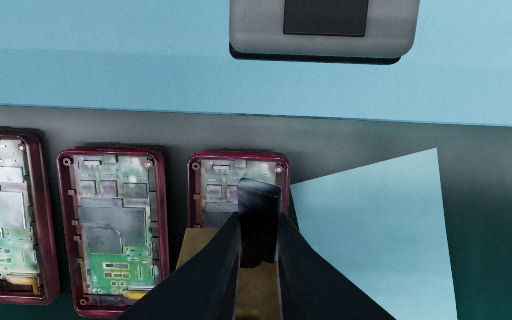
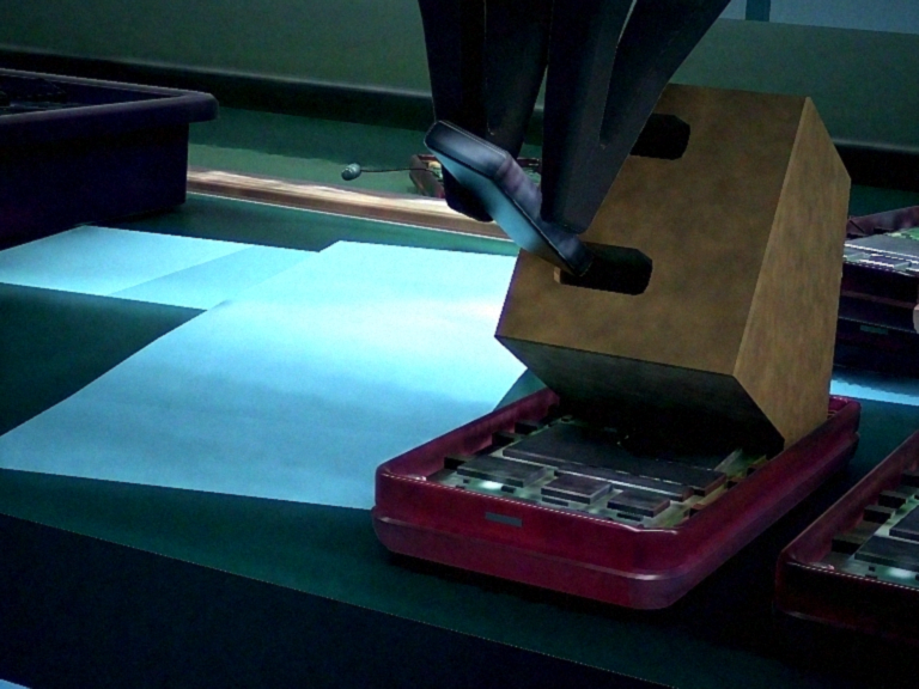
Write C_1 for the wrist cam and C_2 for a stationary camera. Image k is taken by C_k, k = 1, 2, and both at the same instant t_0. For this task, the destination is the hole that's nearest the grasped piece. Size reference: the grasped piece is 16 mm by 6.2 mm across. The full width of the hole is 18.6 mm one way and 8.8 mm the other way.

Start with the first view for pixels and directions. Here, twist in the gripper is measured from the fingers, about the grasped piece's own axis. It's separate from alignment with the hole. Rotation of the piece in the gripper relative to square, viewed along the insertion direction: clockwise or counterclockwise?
Clockwise
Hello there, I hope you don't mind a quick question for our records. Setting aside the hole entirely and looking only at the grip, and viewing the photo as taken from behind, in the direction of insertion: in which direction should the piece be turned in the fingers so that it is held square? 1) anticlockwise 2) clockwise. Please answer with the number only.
1
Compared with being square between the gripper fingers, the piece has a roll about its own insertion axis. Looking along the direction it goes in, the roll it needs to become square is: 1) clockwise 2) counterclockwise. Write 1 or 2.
2
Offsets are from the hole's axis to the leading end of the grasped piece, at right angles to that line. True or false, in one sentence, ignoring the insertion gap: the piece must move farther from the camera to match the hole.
True, it must move farther from the camera.
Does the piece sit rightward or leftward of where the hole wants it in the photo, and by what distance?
Rightward, 8.0 mm
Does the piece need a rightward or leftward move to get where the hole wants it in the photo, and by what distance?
Leftward, 8.0 mm
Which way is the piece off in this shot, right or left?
It's off to the right.
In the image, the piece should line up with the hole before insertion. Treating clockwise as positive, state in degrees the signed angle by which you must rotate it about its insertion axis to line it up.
-18°
